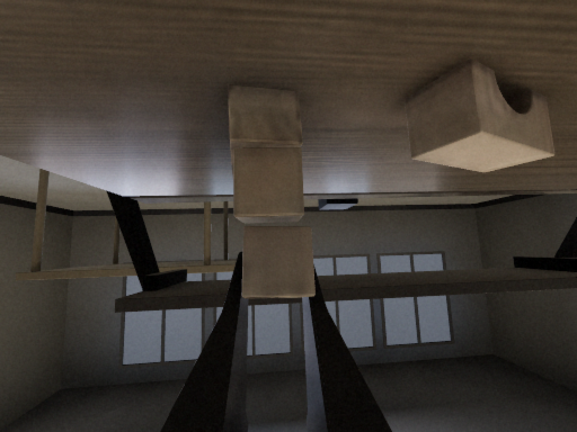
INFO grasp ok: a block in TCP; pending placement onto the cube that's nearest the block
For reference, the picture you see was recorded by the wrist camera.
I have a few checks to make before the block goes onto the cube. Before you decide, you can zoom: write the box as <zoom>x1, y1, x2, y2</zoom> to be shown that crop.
<zoom>190, 200, 340, 350</zoom>
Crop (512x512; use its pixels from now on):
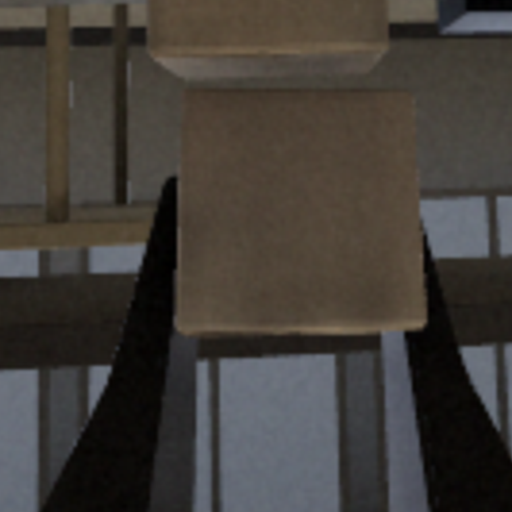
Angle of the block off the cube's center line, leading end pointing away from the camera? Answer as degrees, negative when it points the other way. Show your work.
If it were straight, the block would be seen about 87° from end-on
It's seen about 76° from end-on
Its tail end leans 87 - 76 = 11° nearer to the camera, so its leading end points further from the camera
Answer: +11
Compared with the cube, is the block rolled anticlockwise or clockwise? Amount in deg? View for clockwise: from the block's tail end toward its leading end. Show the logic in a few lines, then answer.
Across its leading end, its midline runs from (183, 115) to (392, 117)
Matched to the cube, that would run from (184, 117) to (393, 115)
So it's rolled about 5° clockwise
Answer: 5° clockwise
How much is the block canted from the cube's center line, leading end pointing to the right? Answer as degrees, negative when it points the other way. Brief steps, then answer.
Leading end at (289, 116)
20 mm back along its center line: (290, 263)
If it were straight, that would be at (293, 262)
The difference has a component of 3.4 px to the left
At about 7.44 px/mm, that's 3.4 / 7.44 = 0.5 mm
Its tail end leans asin(0.5 / 20) = 1° that way, so its leading end points to the right
Answer: +1
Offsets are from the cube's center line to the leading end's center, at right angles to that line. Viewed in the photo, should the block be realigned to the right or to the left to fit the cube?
Left
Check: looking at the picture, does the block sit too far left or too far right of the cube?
Too far right
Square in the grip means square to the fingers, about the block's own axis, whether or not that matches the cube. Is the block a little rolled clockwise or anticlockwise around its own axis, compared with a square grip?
Clockwise
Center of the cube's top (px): (272, 68)
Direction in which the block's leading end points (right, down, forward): [-0.02, -0.95, 0.31]
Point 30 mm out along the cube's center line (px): (278, 295)
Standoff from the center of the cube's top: 6.4 mm
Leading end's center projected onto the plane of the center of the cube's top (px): (288, 71)
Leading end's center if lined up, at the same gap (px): (273, 115)
